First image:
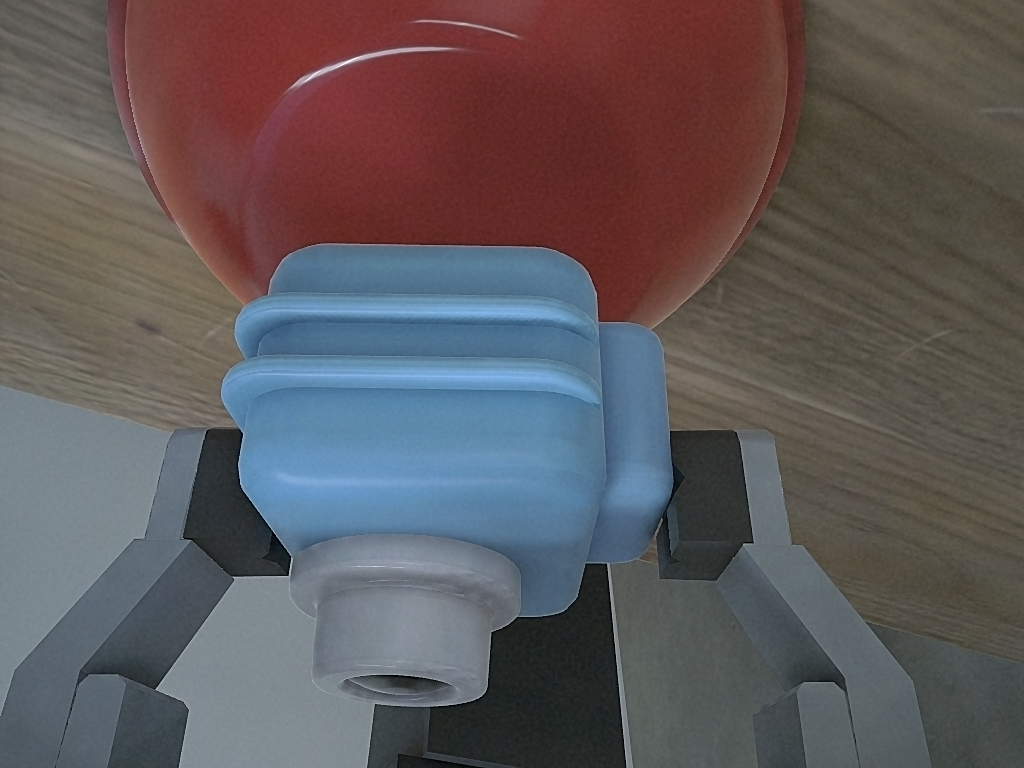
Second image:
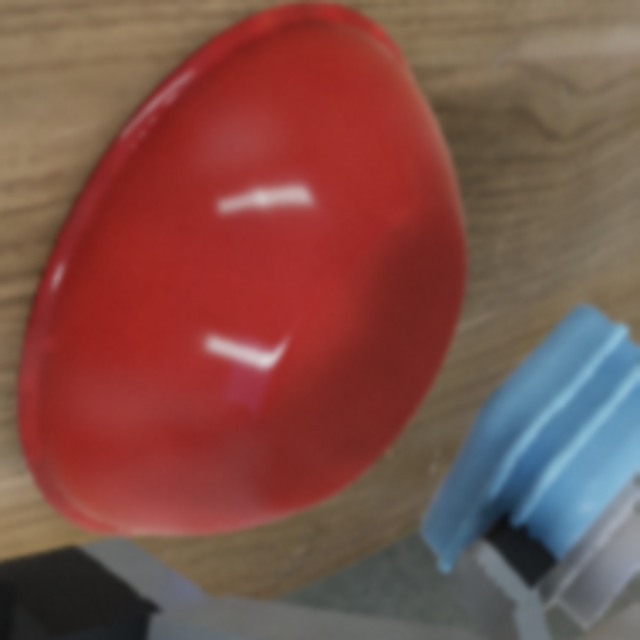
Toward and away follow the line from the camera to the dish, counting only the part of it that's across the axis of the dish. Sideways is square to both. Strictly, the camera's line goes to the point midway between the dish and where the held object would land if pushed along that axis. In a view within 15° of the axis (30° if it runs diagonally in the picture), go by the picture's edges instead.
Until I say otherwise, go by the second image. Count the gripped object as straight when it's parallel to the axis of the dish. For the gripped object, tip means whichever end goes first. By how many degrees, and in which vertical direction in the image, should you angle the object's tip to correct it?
9° down
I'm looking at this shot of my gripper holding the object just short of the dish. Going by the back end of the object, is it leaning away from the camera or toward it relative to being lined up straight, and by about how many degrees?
Away from the camera, 11°
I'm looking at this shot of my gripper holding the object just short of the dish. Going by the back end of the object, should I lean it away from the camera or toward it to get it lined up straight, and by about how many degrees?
Toward the camera, 11°
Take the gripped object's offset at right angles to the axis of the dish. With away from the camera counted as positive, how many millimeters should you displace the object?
4.8 mm
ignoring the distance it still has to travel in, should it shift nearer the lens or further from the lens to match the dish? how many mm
further from the lens, 4.8 mm
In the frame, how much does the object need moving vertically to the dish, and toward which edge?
6.5 mm, toward the bottom edge
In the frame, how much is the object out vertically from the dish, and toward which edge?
6.5 mm, toward the top edge
